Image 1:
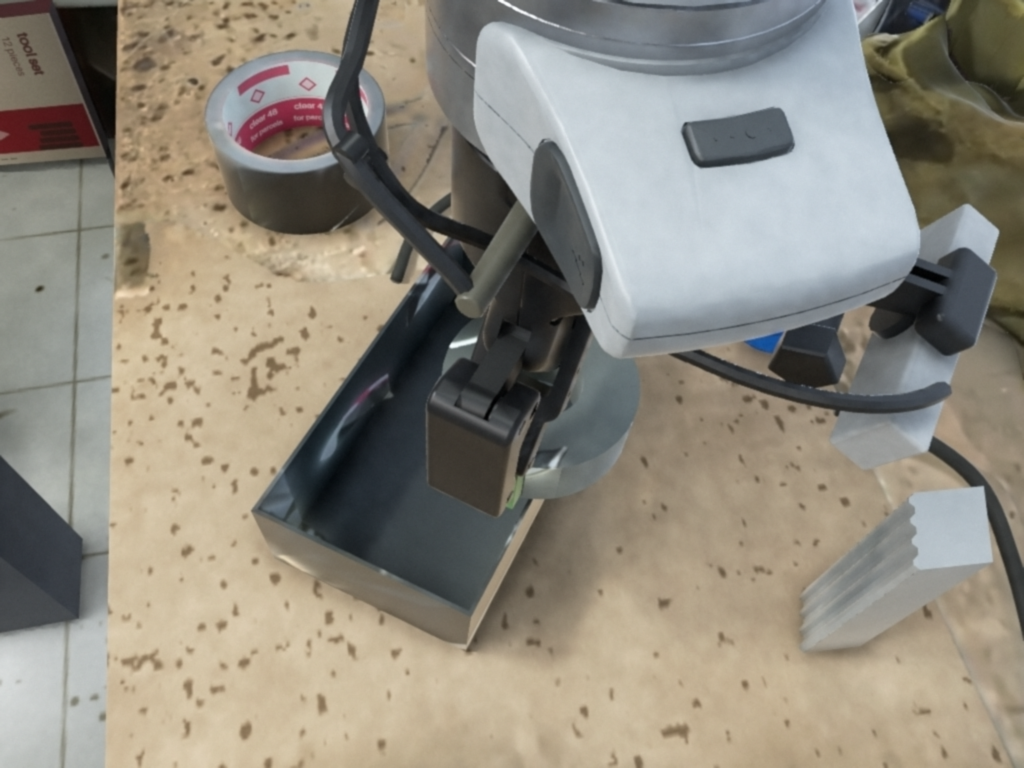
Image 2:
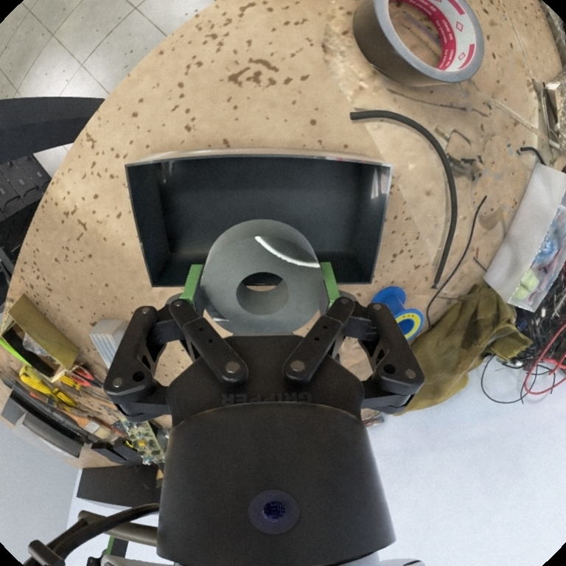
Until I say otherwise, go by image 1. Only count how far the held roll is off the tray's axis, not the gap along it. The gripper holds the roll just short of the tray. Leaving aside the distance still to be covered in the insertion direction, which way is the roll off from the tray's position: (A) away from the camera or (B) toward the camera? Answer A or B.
B
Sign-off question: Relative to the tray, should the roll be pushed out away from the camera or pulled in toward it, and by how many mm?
Out away from the camera, 11.6 mm
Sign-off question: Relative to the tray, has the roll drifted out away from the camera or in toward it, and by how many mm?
In toward the camera, 11.6 mm
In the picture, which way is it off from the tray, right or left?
right
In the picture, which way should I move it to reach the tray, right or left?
left
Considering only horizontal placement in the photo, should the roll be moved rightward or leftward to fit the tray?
It should be moved leftward.
